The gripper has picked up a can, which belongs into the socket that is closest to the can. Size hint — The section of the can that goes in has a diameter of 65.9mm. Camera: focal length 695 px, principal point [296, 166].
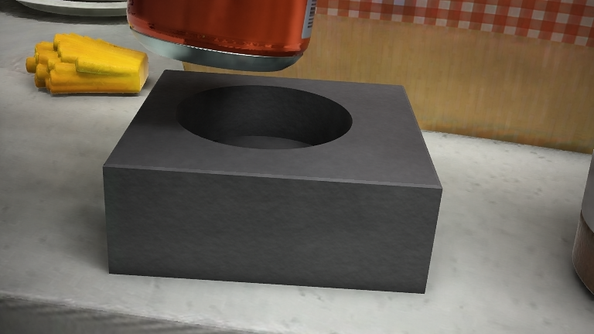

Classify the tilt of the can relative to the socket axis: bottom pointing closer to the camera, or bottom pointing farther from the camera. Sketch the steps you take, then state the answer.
If it were straight, the can would be seen about 74° from end-on
It's seen about 81° from end-on
Its top leans 81 - 74 = 7° farther from the camera, so its bottom points closer to the camera
Answer: closer
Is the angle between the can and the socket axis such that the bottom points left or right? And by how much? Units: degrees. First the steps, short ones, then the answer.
Bottom at [215, 56]
10 mm back along its center line: [219, 28]
If it were straight, that would be at [216, 29]
The difference has a component of 3.1 px right
At about 2.8 px/mm, that's 3.1 / 2.8 = 1.1 mm
Its top leans asin(1.1 / 10) = 6° that way, so its bottom points left
Answer: 6 degrees left
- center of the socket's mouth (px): [264, 113]
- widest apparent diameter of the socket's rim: 178 px
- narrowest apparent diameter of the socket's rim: 63 px
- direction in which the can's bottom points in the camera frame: [-0.17, 0.94, 0.29]
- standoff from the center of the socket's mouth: 22.5 mm
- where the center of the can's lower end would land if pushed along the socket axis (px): [215, 113]
